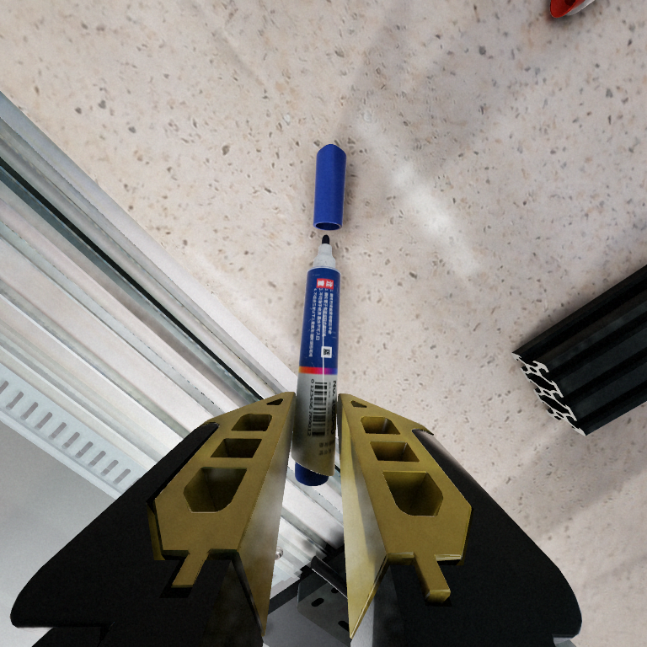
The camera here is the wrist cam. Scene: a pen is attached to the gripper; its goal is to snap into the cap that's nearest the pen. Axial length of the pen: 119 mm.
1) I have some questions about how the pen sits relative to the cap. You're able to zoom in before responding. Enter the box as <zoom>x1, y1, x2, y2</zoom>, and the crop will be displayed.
<zoom>290, 200, 390, 300</zoom>
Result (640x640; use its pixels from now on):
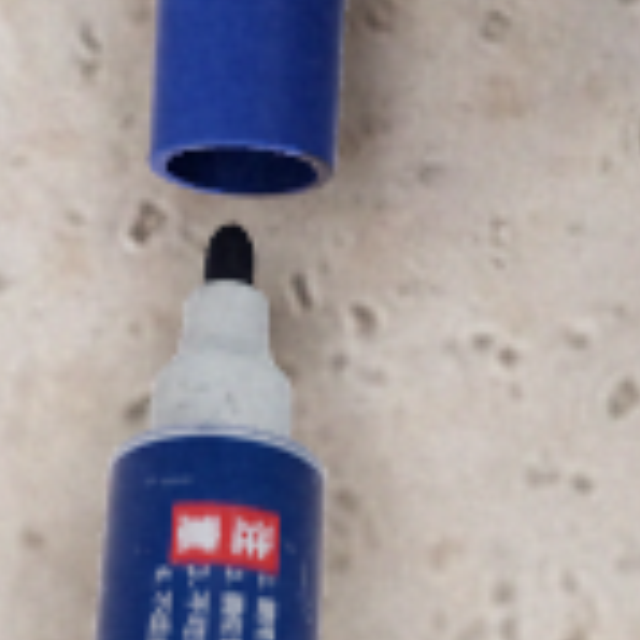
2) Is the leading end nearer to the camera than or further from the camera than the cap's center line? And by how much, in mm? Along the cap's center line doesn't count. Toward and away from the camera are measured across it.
6 mm further
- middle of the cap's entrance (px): [241, 172]
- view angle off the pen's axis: 54°
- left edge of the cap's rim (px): [165, 167]
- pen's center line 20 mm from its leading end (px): [219, 434]
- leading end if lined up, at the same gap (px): [239, 207]
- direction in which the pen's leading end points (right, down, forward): [0.05, -0.98, 0.20]
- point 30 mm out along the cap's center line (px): [221, 541]
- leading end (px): [231, 226]
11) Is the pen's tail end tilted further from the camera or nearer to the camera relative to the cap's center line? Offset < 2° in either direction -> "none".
nearer
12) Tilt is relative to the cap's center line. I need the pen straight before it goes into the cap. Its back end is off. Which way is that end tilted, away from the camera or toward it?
Toward the camera.
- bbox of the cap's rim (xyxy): [166, 147, 316, 193]
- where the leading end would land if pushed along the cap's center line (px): [233, 193]
